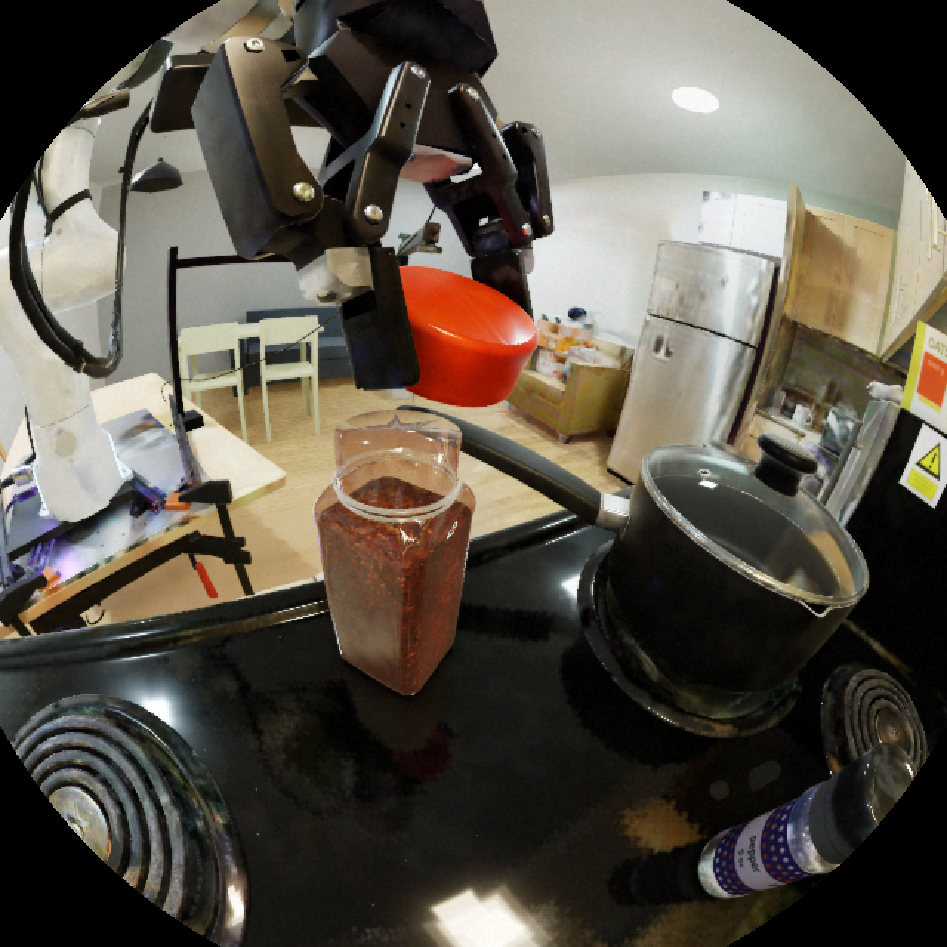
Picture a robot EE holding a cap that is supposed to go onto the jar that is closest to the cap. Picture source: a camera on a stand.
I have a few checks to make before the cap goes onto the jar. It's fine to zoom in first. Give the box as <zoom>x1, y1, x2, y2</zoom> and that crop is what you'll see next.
<zoom>260, 240, 570, 550</zoom>
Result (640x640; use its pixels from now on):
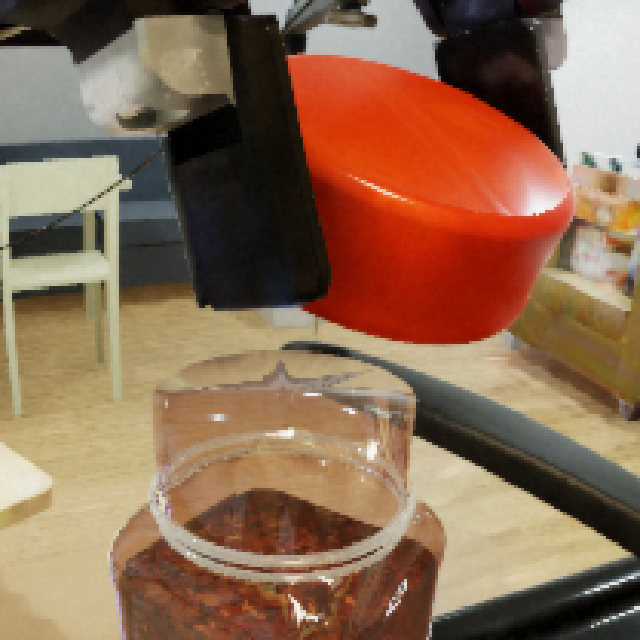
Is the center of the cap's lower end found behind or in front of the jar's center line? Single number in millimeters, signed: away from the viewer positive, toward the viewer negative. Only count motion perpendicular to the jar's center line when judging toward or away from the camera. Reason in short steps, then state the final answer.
Leading end at (372, 235), jar at (285, 391)
Gap along the axis ≈ 32.4 mm
Pushed straight on, it lands at (356, 410)
Its miss has a component of 14.8 px toward the viewer
Scale that way ≈ 2.1 px/mm
Offset = 14.8 / 2.1 = 7.0 mm
=> -7.0
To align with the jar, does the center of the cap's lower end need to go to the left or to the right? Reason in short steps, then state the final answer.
Leading end at (372, 235), jar at (285, 391)
Gap along the axis ≈ 32.4 mm
Pushed straight on, it lands at (356, 410)
Its miss has a component of 71.7 px to the right
Scale that way ≈ 5.38 px/mm
Offset = 71.7 / 5.38 = 13.3 mm
=> Left
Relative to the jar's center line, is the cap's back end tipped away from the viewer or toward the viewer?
Toward
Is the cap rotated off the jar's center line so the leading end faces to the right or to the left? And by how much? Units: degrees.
Left, 13 degrees
